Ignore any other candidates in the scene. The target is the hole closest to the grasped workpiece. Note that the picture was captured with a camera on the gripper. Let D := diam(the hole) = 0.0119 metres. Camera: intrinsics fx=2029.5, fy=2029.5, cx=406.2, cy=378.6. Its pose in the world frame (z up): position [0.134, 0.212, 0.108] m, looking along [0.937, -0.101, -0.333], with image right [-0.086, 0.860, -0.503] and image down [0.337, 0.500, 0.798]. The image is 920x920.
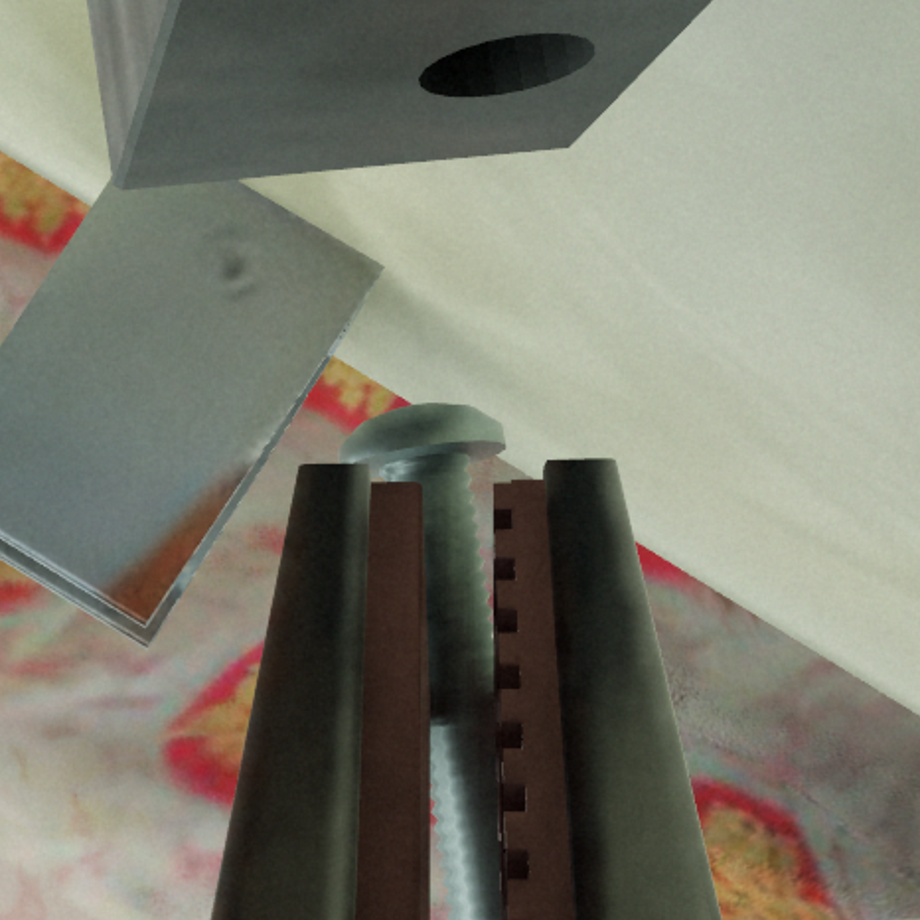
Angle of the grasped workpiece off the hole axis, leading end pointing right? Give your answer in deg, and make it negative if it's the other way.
1
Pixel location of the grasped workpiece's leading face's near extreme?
(410, 396)
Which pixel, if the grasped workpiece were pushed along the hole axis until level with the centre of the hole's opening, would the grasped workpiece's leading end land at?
(364, 105)
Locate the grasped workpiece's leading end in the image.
(415, 409)
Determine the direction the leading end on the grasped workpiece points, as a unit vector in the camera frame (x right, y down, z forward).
[-0.15, -0.97, 0.20]
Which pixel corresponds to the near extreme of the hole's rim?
(505, 37)
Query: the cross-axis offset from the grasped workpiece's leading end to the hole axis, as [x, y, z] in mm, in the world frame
[-4.7, 7.5, -5.4]
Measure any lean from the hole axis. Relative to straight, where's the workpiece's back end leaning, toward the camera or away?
It's leaning toward the camera.
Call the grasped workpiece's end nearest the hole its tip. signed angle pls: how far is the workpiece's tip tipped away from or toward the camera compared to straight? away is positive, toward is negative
+2°
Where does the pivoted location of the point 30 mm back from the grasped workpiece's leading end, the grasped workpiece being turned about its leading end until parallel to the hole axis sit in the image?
(492, 866)
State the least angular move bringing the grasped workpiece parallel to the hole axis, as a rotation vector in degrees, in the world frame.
[-1, 2, -1]
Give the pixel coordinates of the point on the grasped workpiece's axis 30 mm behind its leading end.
(486, 868)
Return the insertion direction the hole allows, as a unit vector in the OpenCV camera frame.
[-0.16, -0.97, 0.17]
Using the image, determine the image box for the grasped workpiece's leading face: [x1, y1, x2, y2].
[341, 391, 489, 427]
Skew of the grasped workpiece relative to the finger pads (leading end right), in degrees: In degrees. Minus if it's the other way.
-8
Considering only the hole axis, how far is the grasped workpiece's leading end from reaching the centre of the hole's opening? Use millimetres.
21 mm
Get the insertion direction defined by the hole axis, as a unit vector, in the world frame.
[-0.16, -0.64, -0.75]
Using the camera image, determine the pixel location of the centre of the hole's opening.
(507, 66)
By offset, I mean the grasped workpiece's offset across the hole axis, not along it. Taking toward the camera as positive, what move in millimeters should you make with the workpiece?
3 mm
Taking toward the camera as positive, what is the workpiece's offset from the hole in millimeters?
-3 mm
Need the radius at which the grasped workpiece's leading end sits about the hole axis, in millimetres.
10 mm
